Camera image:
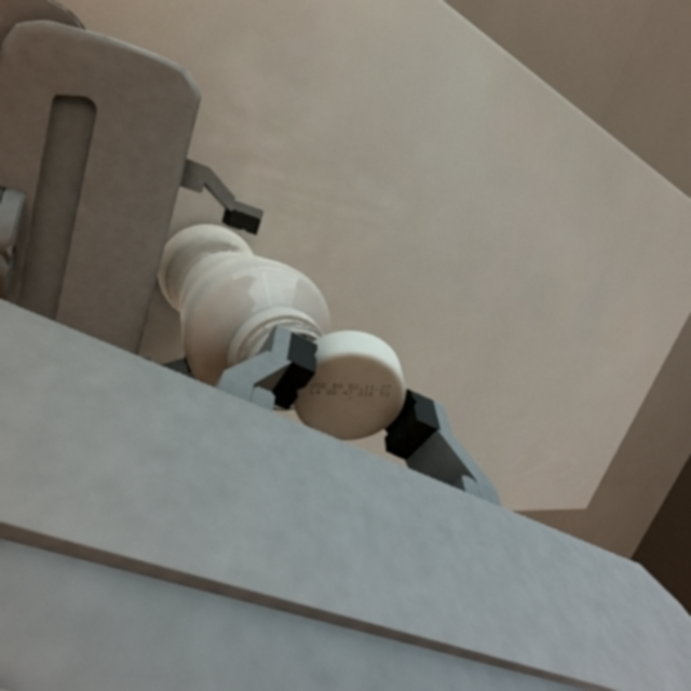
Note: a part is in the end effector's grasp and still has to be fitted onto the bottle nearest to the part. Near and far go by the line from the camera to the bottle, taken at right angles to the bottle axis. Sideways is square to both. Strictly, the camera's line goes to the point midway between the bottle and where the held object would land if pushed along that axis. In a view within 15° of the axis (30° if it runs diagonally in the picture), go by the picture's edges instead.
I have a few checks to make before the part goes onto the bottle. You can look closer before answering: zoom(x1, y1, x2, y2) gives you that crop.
zoom(170, 220, 440, 490)
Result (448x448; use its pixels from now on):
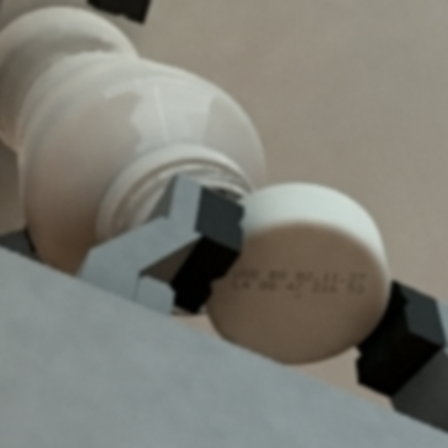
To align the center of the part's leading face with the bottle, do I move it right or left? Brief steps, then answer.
Leading end at (293, 260), bottle at (202, 252)
Gap along the axis ≈ 16.1 mm
Pushed straight on, it lands at (263, 232)
Its miss has a component of 57.7 px right
Scale that way ≈ 4.37 px/mm
Offset = 57.7 / 4.37 = 13.2 mm
Answer: left
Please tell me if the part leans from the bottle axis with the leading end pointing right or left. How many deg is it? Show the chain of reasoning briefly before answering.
Leading end at (293, 260)
10 mm back along its center line: (296, 289)
If it were straight, that would be at (314, 281)
The difference has a component of 19.1 px left
At about 4.91 px/mm, that's 19.1 / 4.91 = 3.9 mm
Its tail end leans asin(3.9 / 10) = 23° that way, so its leading end points right
Answer: right, 23°
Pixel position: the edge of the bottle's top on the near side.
(155, 205)
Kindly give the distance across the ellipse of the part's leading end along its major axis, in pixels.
179 px
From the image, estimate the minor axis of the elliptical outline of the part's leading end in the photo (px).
146 px
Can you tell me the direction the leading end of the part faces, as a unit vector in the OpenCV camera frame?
[-0.06, -0.52, 0.86]
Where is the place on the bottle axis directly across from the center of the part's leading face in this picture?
(228, 283)
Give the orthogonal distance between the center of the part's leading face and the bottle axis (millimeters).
15.2 mm
